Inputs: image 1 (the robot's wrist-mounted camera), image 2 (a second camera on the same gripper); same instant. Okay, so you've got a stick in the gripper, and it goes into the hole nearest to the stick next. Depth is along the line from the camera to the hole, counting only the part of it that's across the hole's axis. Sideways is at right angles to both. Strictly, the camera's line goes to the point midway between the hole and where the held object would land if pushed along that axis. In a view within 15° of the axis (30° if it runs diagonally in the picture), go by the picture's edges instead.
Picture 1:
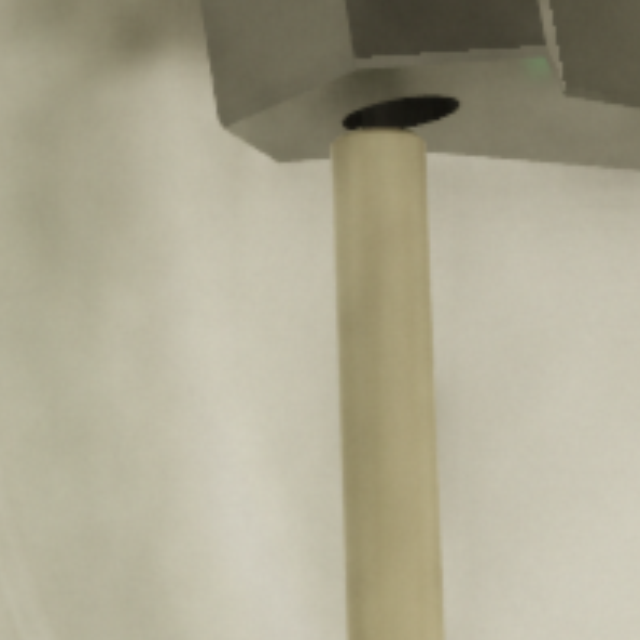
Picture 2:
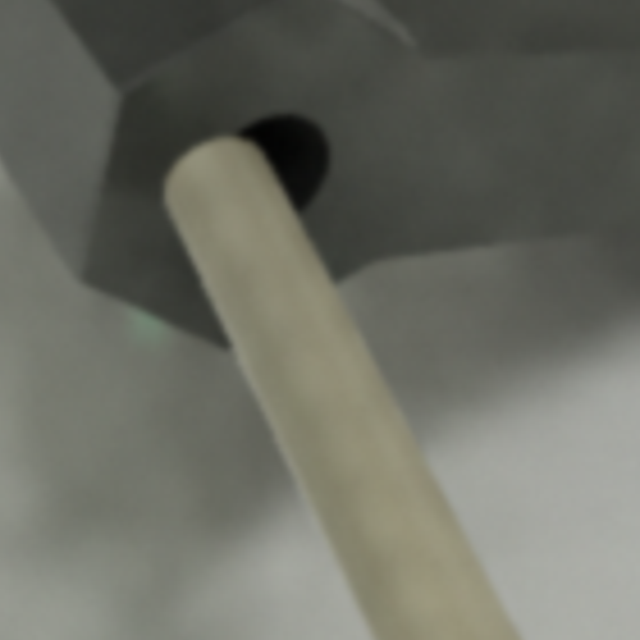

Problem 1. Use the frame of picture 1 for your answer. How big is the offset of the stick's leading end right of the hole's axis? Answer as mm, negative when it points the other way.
-1.6

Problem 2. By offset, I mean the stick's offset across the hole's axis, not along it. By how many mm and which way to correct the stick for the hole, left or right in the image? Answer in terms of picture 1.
1.6 mm right

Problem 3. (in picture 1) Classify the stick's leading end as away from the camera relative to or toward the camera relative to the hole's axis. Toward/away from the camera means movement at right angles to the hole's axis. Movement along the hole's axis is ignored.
toward

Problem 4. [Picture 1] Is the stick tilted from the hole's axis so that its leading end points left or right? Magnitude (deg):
right, 7°
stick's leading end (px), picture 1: (377, 136)
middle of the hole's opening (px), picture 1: (401, 114)
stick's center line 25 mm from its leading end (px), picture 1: (392, 575)
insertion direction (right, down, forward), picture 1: [-0.16, -0.98, 0.11]
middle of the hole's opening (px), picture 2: (267, 174)
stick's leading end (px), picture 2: (212, 174)
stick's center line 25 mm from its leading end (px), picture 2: (400, 551)
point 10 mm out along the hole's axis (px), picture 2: (355, 288)
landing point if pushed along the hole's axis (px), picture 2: (193, 148)
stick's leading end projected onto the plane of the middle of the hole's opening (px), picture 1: (371, 97)
